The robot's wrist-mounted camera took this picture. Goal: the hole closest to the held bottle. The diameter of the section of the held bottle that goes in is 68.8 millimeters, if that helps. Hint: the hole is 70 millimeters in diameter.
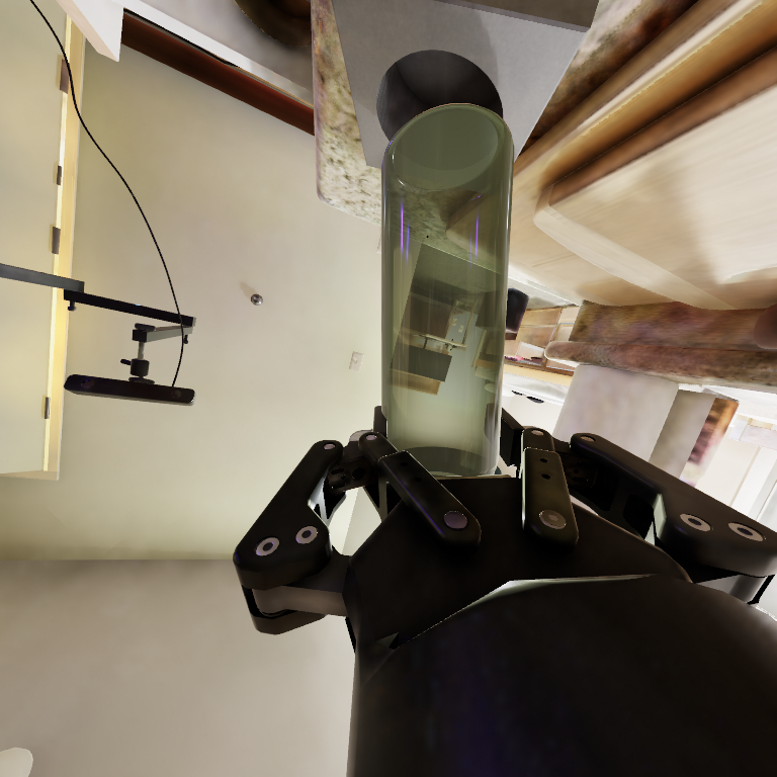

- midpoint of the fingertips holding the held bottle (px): [434, 414]
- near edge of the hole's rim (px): [453, 52]
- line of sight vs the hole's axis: 53°
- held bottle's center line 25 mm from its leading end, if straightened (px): [432, 205]
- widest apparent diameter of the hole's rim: 132 px
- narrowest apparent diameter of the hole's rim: 115 px
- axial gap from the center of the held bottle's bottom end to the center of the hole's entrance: 19.2 mm
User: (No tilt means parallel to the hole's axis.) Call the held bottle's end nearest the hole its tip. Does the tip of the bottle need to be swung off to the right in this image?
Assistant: Yes.
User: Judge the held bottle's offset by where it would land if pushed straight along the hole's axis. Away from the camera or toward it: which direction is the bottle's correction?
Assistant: Away from the camera.
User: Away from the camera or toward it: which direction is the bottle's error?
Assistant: Toward the camera.
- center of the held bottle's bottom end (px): [444, 156]
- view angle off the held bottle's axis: 55°
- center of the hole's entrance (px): [437, 124]
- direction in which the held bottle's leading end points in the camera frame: [0.00, -0.99, -0.11]
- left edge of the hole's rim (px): [376, 105]
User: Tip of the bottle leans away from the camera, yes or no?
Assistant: Yes
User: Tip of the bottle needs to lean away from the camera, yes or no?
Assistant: No
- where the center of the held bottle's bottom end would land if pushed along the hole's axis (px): [454, 116]
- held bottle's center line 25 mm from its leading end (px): [443, 206]
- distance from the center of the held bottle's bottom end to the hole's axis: 11.0 mm
